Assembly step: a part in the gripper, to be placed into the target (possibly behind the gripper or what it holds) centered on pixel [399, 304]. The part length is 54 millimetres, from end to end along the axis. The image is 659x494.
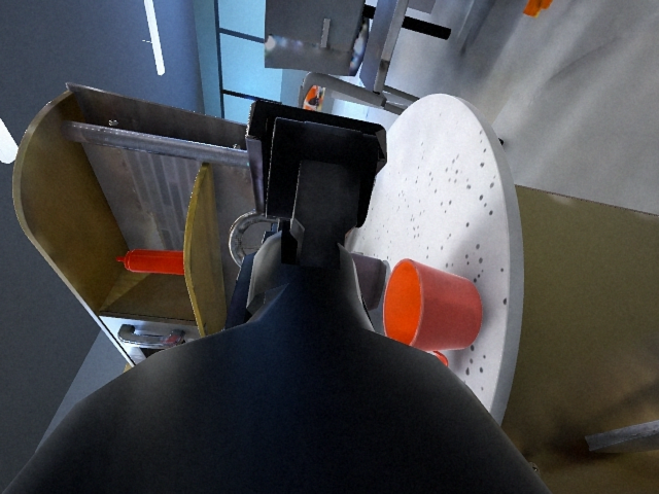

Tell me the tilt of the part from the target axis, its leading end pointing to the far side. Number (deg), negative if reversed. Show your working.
If it were straight, the part would be seen about 70° from end-on
It's seen about 85° from end-on
Its back end leans 85 - 70 = 15° to the far side, so its leading end points to the near side
Answer: -15
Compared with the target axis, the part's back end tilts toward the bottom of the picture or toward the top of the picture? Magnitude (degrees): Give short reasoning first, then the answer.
Leading end at [381, 286]
10 mm back along its center line: [362, 282]
If it were straight, that would be at [362, 284]
The difference has a component of 2.2 px toward the top of the picture
At about 1.92 px/mm, that's 2.2 / 1.92 = 1.1 mm
Its back end leans asin(1.1 / 10) = 6° that way, so its leading end points toward the bottom of the picture
Answer: Up, 6°
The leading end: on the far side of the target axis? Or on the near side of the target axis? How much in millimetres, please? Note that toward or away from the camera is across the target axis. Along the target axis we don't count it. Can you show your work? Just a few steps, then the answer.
Leading end at [381, 286], target at [399, 304]
Gap along the axis ≈ 22.8 mm
Pushed straight in, it lands at [421, 292]
Its miss has a component of 20.8 px to the near side
Scale that way ≈ 0.76 px/mm
Offset = 20.8 / 0.76 = 27.4 mm
Answer: Near side, 27.4 mm
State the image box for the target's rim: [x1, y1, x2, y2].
[383, 261, 420, 350]
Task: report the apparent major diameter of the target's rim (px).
88 px
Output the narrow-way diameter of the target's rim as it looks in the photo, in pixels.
36 px
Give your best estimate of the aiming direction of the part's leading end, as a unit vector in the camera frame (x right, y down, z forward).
[0.97, 0.23, -0.11]
